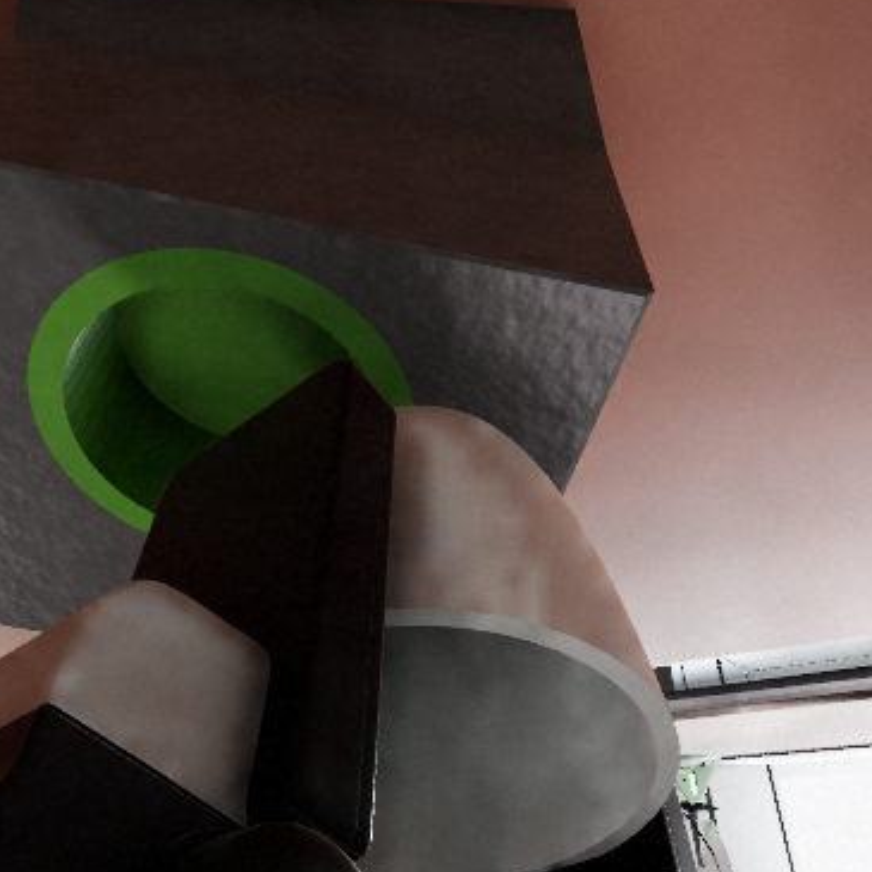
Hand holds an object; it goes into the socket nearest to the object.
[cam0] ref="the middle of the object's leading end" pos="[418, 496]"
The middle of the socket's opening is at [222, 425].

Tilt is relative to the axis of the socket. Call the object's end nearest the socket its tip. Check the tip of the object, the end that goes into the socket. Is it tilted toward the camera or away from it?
Away from it
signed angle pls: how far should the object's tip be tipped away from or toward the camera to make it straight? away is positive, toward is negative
-2°
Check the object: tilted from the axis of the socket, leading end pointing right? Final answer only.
no
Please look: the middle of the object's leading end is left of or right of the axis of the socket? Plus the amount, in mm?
right, 25.5 mm
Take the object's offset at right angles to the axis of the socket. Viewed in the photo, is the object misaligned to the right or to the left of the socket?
Right
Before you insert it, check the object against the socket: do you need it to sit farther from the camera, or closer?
Farther
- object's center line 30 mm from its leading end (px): [419, 715]
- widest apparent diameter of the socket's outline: 326 px
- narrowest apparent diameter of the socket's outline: 243 px
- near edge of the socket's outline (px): [235, 287]
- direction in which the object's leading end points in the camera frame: [0.04, -0.63, 0.78]
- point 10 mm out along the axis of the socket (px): [205, 476]
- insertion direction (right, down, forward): [0.07, -0.65, 0.75]
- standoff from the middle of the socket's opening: 12.3 mm
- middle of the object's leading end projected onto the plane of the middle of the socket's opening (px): [422, 431]
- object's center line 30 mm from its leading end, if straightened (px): [407, 720]
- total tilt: 3°
